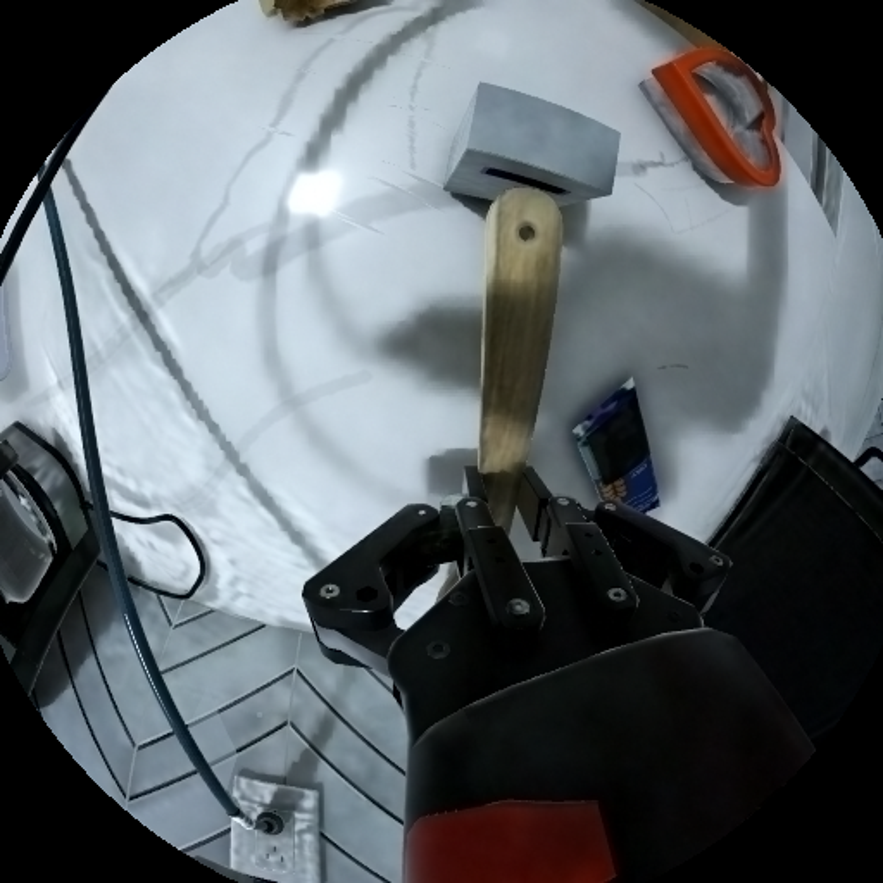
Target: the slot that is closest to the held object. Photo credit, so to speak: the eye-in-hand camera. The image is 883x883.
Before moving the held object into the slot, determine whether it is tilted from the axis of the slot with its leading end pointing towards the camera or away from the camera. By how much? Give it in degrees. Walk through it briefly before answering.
If it were straight, the held object would be seen about 74° from end-on
It's seen about 77° from end-on
Its back end leans 77 - 74 = 3° away from the camera, so its leading end points towards the camera
So: towards, 3°
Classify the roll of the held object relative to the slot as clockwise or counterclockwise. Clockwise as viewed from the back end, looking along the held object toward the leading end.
counterclockwise
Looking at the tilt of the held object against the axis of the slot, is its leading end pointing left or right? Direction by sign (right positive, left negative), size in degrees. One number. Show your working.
Leading end at [526, 188]
50 mm back along its center line: [518, 312]
If it were straight, that would be at [502, 310]
The difference has a component of 17.2 px right
At about 2.57 px/mm, that's 17.2 / 2.57 = 6.7 mm
Its back end leans asin(6.7 / 50) = 8° that way, so its leading end points left
So: -8
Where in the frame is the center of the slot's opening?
[526, 180]
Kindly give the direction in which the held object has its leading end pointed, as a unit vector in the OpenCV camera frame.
[0.02, -0.85, -0.52]
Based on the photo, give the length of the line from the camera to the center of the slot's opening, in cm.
13.6 cm
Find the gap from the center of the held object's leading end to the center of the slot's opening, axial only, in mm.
2.5 mm
